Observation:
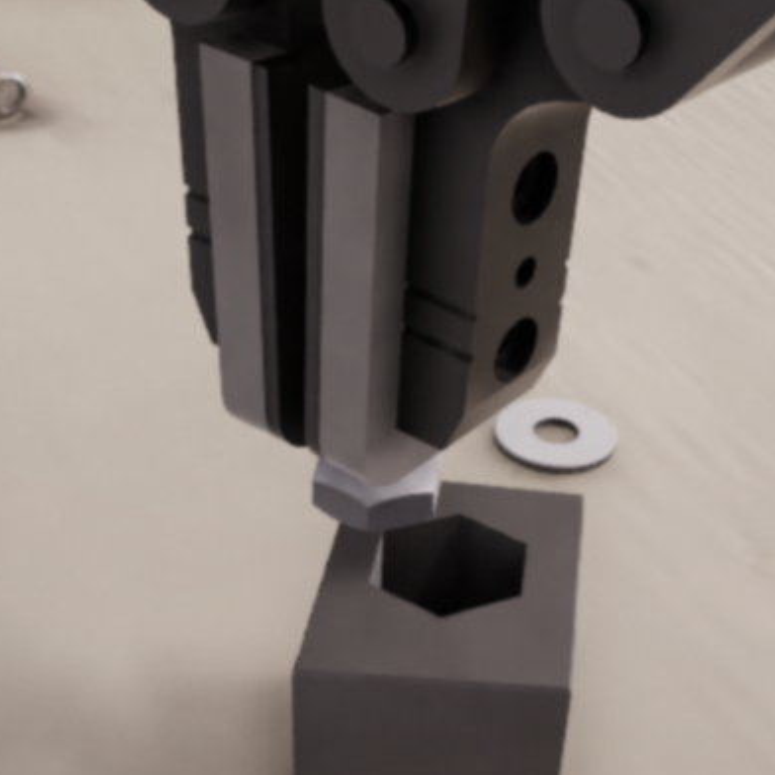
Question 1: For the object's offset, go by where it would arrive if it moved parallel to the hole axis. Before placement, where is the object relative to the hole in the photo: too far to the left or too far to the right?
It's too far to the left.
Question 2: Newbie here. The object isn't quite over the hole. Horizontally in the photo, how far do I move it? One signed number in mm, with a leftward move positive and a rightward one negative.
-7.5 mm
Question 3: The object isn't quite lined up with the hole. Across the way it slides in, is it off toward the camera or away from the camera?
away
